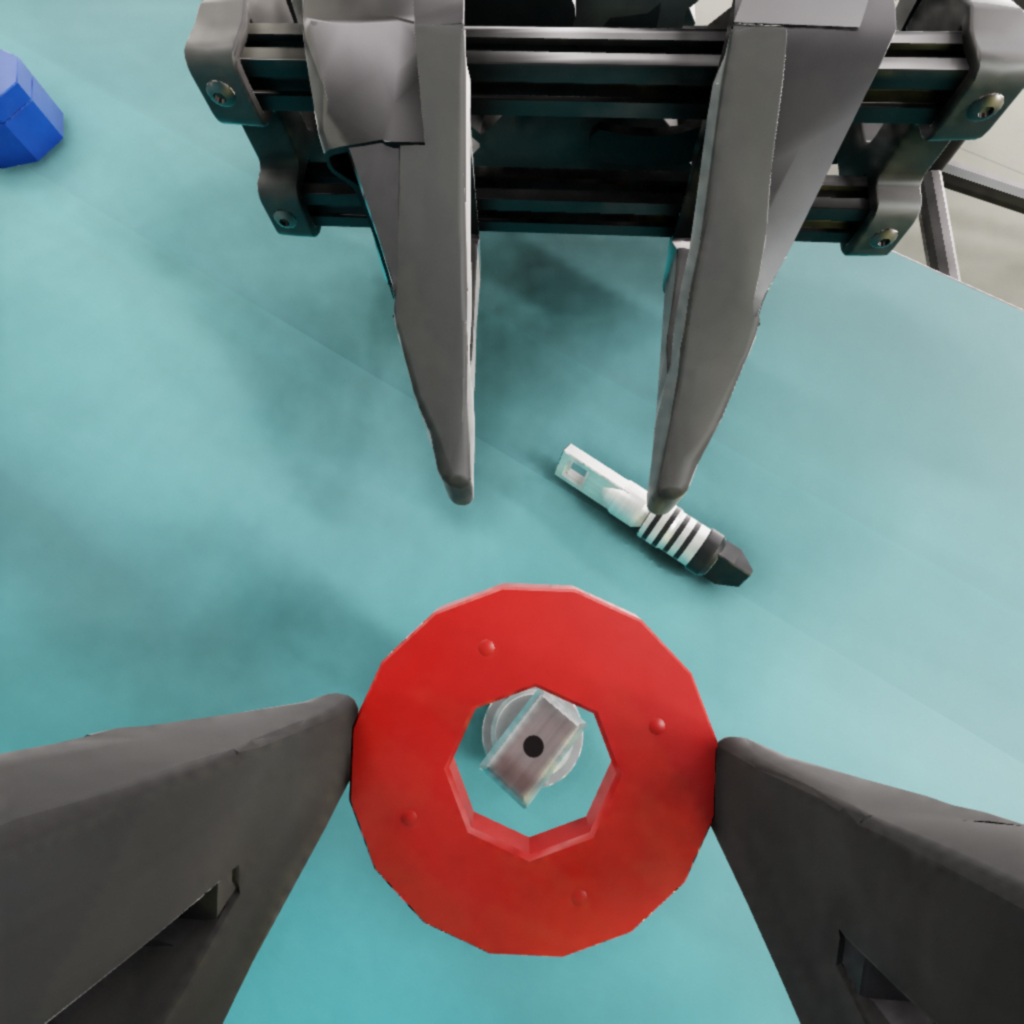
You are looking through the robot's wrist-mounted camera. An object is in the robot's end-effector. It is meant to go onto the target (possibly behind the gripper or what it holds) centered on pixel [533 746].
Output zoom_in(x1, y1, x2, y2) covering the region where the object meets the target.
zoom_in(360, 464, 920, 1024)
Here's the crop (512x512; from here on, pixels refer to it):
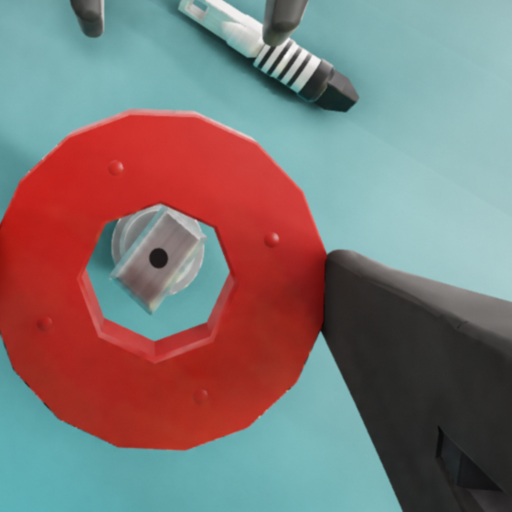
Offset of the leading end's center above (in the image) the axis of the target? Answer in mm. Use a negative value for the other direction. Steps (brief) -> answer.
Leading end at [157, 266], target at [158, 258]
Gap along the axis ≈ 11.7 mm
Pushed straight on, it lands at [156, 259]
Its miss has a component of 1.6 px down in the image
Scale that way ≈ 6.81 px/mm
Offset = 1.6 / 6.81 = 0.2 mm
Answer: -0.2
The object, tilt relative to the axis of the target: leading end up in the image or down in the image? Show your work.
Leading end at [157, 266]
10 mm back along its center line: [158, 301]
If it were straight, that would be at [157, 273]
The difference has a component of 28.5 px down in the image
At about 9.26 px/mm, that's 28.5 / 9.26 = 3.1 mm
Its rear end leans asin(3.1 / 10) = 18° that way, so its leading end points up in the image
Answer: Up
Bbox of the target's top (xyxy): [112, 208, 203, 311]
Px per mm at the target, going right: 6.3
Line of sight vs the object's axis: 22°
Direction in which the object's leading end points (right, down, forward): [0.01, 0.01, 1.00]
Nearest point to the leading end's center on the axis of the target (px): [159, 264]
